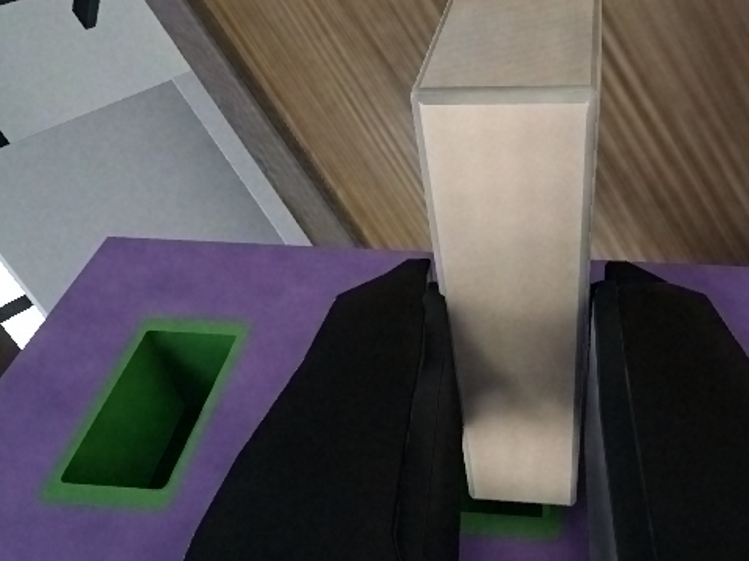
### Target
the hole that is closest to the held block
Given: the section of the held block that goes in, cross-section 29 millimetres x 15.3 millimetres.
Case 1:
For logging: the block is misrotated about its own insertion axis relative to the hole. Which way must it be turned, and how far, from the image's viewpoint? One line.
counterclockwise 2 degrees

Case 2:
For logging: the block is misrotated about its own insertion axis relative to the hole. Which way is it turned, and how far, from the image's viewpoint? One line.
clockwise 2 degrees

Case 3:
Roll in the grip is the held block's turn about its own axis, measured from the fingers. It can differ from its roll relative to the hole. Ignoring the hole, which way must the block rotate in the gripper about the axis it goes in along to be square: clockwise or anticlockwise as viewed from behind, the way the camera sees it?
anticlockwise

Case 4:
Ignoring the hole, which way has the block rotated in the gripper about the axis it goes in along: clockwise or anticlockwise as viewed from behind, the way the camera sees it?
clockwise

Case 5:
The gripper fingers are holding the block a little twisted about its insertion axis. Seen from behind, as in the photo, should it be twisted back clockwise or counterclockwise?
Counterclockwise

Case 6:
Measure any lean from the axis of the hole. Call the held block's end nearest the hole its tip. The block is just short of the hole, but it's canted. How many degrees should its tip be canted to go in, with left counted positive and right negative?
+4°

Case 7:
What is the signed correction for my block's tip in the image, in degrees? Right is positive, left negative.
-4°

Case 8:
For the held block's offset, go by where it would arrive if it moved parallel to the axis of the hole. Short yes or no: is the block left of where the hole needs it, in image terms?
No

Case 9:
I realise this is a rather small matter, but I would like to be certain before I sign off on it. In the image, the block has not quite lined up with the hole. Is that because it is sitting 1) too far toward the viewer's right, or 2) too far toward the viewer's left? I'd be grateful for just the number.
1

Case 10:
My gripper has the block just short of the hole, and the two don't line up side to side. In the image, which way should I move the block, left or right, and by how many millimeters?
Left, 5 mm
